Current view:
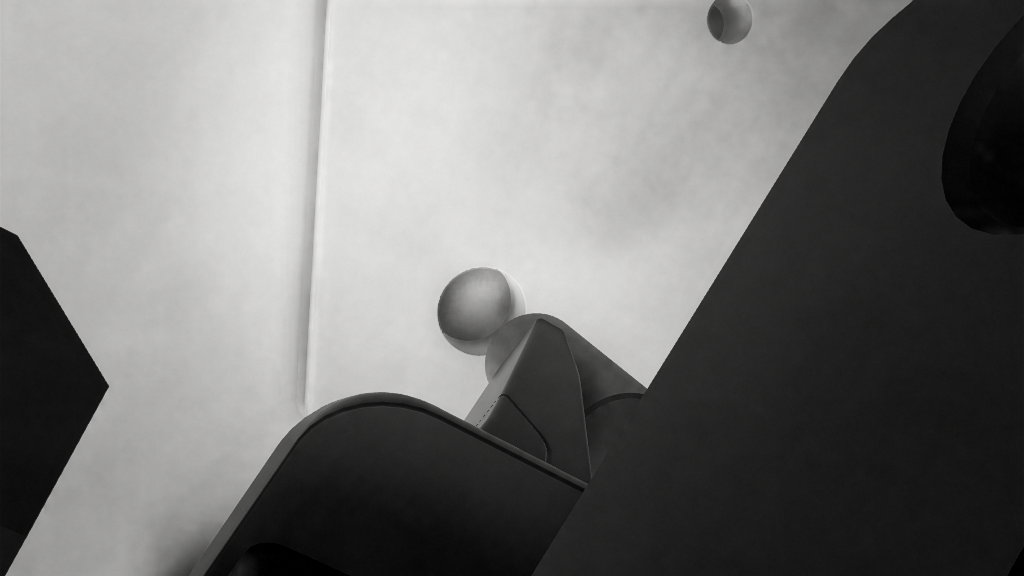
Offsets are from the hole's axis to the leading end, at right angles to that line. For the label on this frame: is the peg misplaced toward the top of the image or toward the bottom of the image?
Bottom
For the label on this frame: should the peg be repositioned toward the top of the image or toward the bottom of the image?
Top
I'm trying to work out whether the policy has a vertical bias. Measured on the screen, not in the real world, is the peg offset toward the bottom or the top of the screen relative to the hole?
Bottom
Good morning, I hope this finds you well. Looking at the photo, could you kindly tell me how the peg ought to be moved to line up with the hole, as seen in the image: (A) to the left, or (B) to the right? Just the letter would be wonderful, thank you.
A
